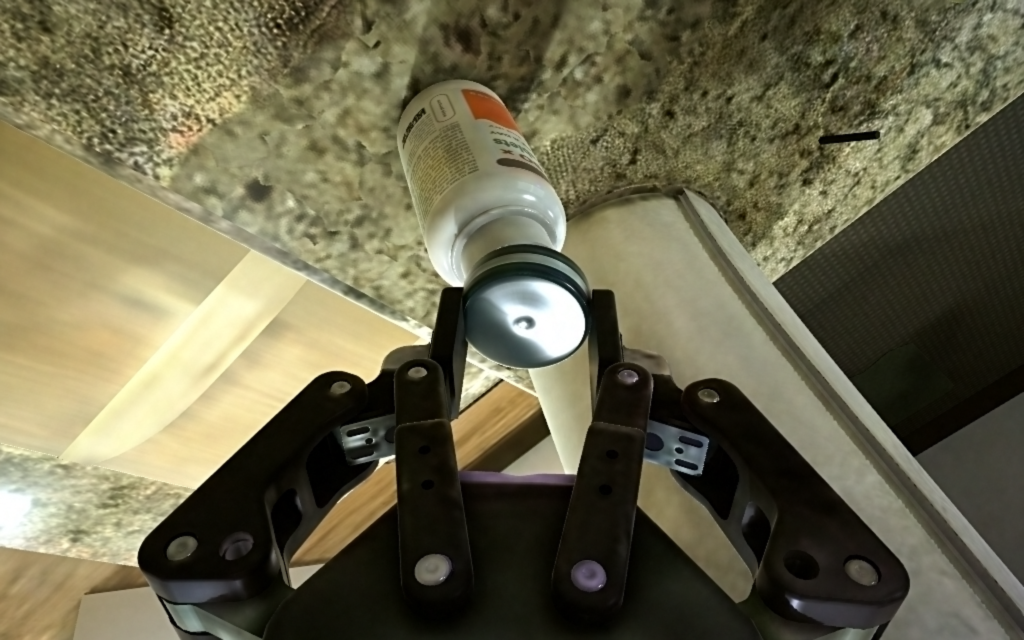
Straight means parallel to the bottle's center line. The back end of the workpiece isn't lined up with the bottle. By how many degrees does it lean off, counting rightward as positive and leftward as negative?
-17°

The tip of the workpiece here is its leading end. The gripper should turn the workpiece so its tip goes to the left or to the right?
So the tip goes to the left.

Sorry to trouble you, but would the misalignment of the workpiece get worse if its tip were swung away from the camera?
Yes

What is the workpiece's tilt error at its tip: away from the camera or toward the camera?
The tip is off by 9° away from the camera.

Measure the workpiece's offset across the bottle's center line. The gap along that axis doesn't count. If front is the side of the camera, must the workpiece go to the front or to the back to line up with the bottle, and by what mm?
To the back, 1.5 mm.

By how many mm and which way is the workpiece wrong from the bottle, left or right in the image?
0.9 mm right

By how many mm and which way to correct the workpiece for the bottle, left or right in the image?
0.9 mm left

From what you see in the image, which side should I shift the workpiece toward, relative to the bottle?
The left
